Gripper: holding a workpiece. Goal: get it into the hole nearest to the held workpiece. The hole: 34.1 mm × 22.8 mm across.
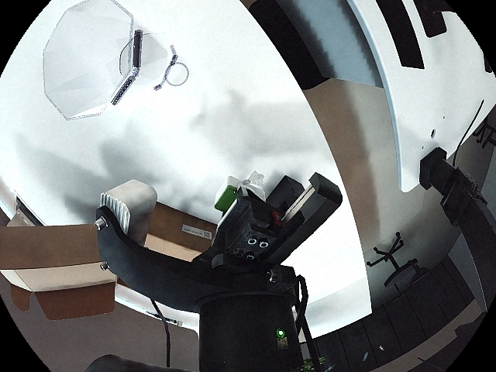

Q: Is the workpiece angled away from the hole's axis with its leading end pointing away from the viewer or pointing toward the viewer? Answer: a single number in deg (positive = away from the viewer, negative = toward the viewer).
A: -1
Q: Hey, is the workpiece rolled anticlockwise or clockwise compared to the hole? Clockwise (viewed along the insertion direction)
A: clockwise
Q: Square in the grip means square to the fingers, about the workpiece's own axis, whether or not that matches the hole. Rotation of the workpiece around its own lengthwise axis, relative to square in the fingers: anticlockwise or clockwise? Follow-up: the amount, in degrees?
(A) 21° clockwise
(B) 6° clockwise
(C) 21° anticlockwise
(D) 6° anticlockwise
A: B
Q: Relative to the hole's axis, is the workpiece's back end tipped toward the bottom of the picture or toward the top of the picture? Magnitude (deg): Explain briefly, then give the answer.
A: Leading end at (257, 206)
30 mm back along its center line: (233, 196)
If it were straight, that would be at (233, 196)
The difference has a component of 0.0 px toward the top of the picture
At about 0.97 px/mm, that's 0.0 / 0.97 = 0.0 mm
Its back end leans asin(0.0 / 30) = 0° that way
So: 0°
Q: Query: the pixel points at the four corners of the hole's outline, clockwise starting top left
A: (285, 199), (290, 212), (272, 232), (268, 218)
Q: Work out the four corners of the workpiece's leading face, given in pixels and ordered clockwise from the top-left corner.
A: (265, 190), (267, 204), (250, 222), (249, 208)
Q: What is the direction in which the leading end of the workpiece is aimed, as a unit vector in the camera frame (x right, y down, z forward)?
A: [0.85, 0.39, 0.35]
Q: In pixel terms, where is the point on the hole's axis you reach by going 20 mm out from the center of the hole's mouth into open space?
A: (265, 210)
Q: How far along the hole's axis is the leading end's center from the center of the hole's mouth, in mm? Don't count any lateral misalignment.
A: 31.6 mm
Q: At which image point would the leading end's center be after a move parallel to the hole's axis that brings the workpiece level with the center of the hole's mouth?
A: (279, 215)
